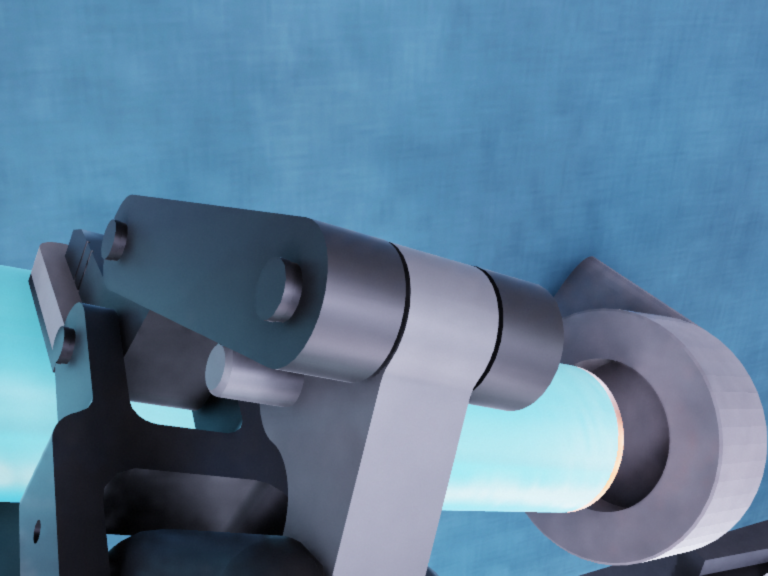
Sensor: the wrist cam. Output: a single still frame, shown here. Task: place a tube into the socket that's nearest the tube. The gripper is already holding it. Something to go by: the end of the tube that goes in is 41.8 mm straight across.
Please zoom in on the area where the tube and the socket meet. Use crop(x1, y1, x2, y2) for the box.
crop(340, 206, 710, 576)
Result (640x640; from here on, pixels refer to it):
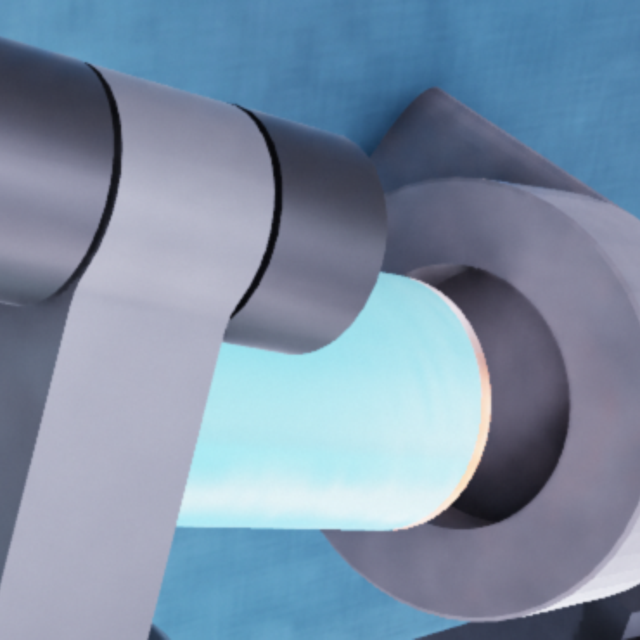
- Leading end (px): (388, 401)
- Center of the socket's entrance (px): (448, 394)
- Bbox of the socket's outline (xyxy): [340, 263, 569, 528]
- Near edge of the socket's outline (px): (569, 389)
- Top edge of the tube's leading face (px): (386, 276)
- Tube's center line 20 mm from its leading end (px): (306, 392)
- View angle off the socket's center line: 32 degrees
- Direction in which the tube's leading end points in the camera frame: [0.77, 0.17, 0.61]
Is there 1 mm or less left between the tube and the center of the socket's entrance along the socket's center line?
No
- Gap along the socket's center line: 18.3 mm
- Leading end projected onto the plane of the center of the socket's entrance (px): (447, 398)
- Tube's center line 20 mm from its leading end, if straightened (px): (316, 404)
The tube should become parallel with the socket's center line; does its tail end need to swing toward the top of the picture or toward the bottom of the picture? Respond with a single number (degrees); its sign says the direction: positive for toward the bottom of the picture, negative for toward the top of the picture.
5
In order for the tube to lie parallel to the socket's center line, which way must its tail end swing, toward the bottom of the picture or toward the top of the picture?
Down
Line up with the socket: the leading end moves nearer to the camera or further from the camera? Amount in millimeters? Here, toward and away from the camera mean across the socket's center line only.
Nearer, 0.2 mm
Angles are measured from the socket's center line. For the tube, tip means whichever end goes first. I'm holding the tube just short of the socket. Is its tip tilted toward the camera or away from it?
Toward the camera.
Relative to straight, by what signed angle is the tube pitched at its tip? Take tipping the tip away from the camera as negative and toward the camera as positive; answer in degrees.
+5°
